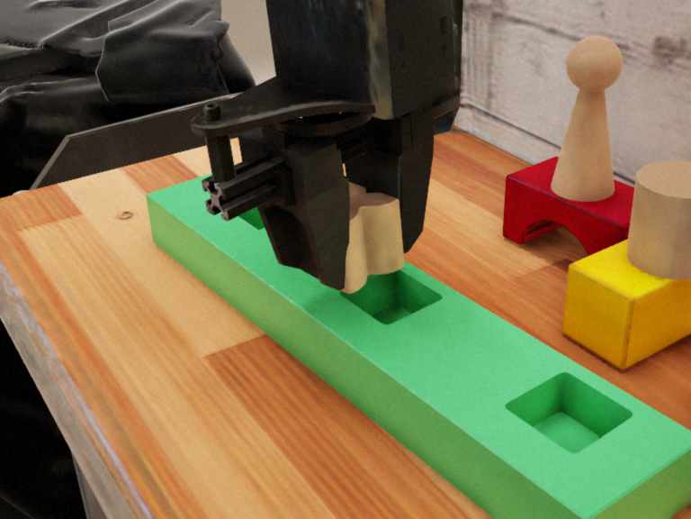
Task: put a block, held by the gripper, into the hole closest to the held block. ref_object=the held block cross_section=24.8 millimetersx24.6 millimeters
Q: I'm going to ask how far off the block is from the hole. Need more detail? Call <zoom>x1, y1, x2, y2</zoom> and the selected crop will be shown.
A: <zoom>200, 120, 500, 420</zoom>
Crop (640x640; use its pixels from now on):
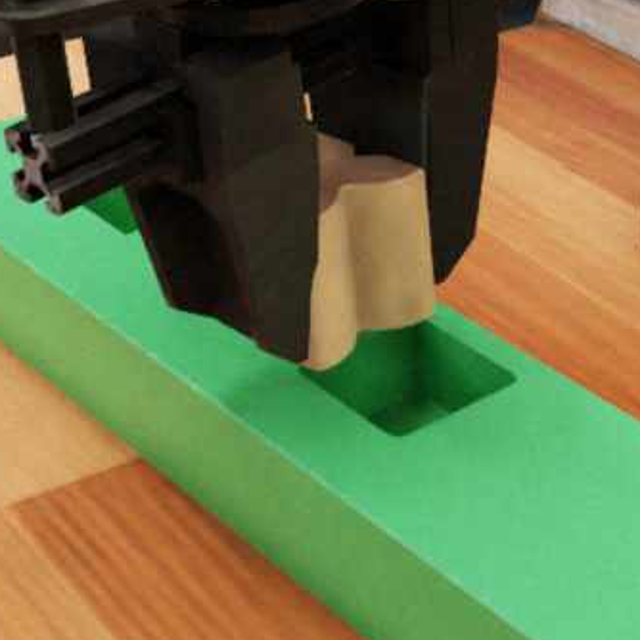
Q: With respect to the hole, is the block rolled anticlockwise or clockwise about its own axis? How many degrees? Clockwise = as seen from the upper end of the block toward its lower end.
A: anticlockwise, 1°
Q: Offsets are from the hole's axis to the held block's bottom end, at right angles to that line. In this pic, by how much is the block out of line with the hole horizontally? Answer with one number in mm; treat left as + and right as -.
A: +11.7 mm
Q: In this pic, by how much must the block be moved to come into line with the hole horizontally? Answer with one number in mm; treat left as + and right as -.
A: -11.7 mm
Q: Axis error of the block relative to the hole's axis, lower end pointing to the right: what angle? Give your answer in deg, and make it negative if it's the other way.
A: 4
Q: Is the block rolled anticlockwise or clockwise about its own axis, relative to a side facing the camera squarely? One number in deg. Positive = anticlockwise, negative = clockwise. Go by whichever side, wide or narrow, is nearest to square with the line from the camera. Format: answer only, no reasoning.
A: 35
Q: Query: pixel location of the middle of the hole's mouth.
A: (407, 374)
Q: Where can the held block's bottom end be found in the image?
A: (331, 316)
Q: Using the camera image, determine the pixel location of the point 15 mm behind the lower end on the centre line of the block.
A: (321, 230)
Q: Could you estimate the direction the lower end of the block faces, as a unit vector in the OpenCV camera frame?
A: [0.11, 0.87, 0.49]
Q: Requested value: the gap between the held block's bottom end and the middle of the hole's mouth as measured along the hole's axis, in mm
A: 11.3 mm
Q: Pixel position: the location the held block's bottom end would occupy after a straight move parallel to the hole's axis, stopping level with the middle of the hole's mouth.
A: (333, 377)
